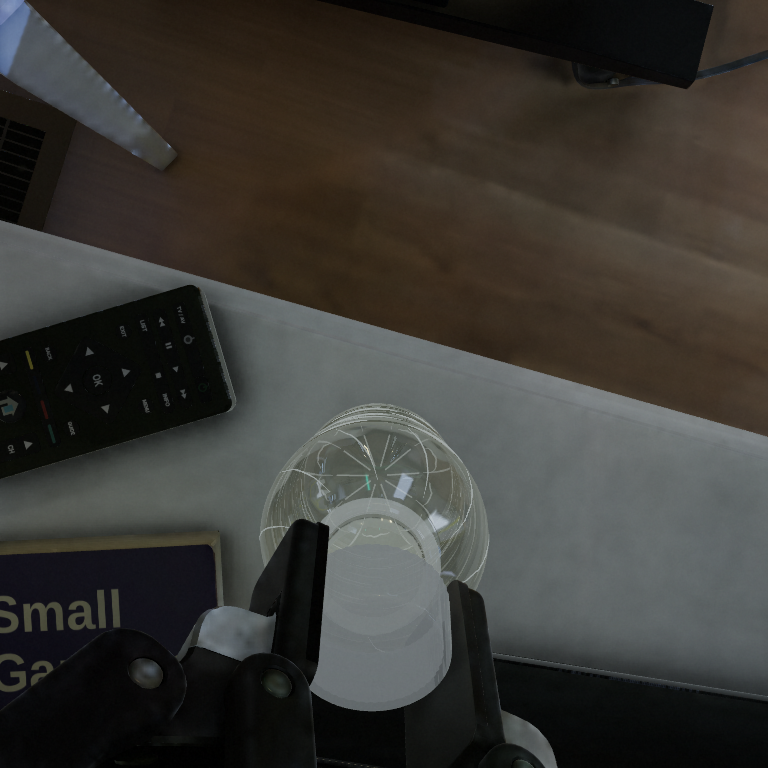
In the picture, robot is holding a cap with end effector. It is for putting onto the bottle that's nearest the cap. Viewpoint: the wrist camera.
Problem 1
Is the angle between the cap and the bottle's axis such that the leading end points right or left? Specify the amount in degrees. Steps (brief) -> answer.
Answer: Leading end at (372, 603)
10 mm back along its center line: (371, 643)
If it were straight, that would be at (371, 618)
The difference has a component of 0.4 px left
At about 5.62 px/mm, that's 0.4 / 5.62 = 0.1 mm
Its back end leans asin(0.1 / 10) = 1° that way, so its leading end points right
=> Right, 1°
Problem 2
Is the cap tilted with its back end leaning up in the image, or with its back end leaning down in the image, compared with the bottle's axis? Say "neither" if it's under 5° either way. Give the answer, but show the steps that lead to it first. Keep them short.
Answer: Leading end at (372, 603)
10 mm back along its center line: (371, 643)
If it were straight, that would be at (371, 618)
The difference has a component of 26.1 px down in the image
At about 5.58 px/mm, that's 26.1 / 5.58 = 4.7 mm
Its back end leans asin(4.7 / 10) = 28° that way, so its leading end points up in the image
=> Down
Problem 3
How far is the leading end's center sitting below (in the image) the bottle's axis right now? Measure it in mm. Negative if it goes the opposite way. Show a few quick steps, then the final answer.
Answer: Leading end at (372, 603), bottle at (371, 581)
Gap along the axis ≈ 25.5 mm
Pushed straight on, it lands at (373, 572)
Its miss has a component of 9.2 px up in the image
Scale that way ≈ 4.57 px/mm
Offset = 9.2 / 4.57 = 2.0 mm
=> -2.0
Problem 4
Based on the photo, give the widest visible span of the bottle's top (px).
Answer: 111 px
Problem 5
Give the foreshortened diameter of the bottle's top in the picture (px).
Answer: 108 px
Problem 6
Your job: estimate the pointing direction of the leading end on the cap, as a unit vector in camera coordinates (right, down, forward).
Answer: [0.01, -0.48, 0.88]
